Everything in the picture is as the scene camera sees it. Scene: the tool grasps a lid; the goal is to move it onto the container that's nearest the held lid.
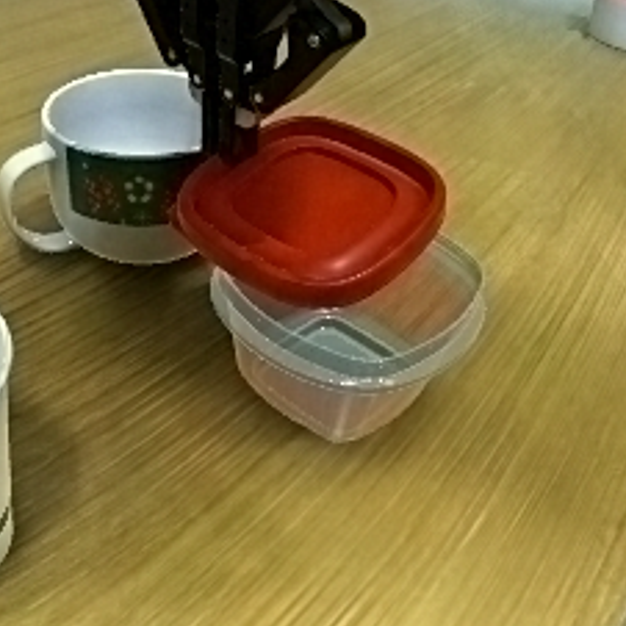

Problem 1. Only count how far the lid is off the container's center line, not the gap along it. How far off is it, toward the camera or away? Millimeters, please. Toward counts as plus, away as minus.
-23.4 mm
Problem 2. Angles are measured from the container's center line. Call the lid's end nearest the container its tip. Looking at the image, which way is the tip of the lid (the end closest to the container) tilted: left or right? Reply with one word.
right
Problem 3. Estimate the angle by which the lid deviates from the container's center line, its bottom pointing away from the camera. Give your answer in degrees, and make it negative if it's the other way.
+8
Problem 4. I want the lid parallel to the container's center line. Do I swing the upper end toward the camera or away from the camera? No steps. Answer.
away
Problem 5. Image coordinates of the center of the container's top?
(356, 266)
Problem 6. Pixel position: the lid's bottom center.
(308, 210)
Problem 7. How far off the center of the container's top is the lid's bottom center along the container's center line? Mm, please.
12.0 mm
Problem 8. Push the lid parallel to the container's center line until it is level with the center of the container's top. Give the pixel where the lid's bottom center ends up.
(305, 230)
